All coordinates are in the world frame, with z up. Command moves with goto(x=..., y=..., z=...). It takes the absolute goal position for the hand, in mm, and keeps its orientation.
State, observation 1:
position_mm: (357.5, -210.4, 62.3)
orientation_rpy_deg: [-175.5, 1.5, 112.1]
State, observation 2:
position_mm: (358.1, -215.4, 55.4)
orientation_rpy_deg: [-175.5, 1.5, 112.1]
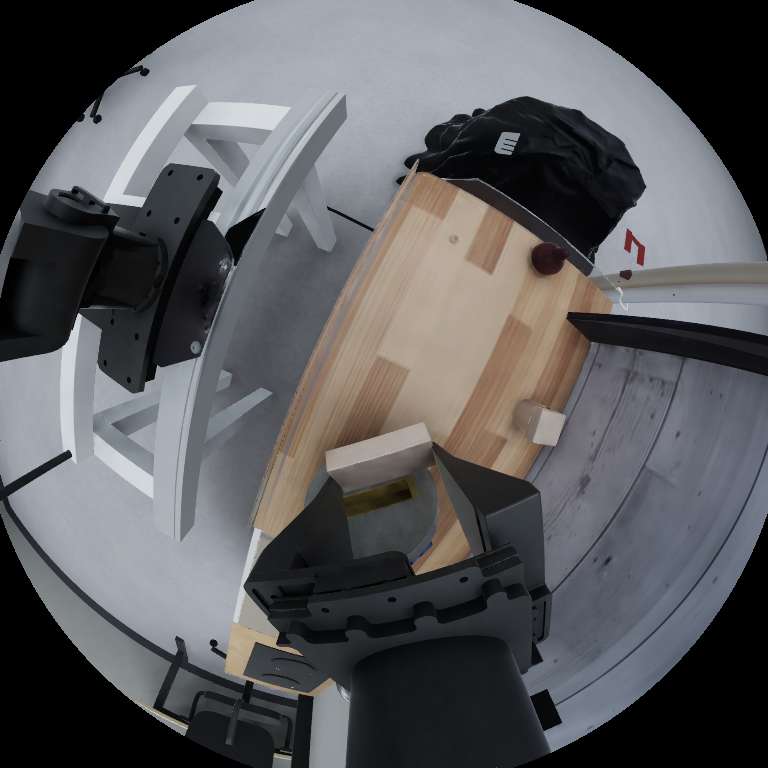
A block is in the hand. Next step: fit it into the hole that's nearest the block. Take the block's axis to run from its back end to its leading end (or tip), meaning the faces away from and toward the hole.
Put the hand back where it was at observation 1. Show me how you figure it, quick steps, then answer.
Now at (358.1, -215.4, 55.4)
Move by (-0.6, 5.0, 6.9)
x: 358.1 - 0.6 = 357.5
y: -215.4 + 5.0 = -210.4
z: 55.4 + 6.9 = 62.3
=> goto(x=357.5, y=-210.4, z=62.3)
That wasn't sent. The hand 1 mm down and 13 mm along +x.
goto(x=371.1, y=-215.4, z=54.4)
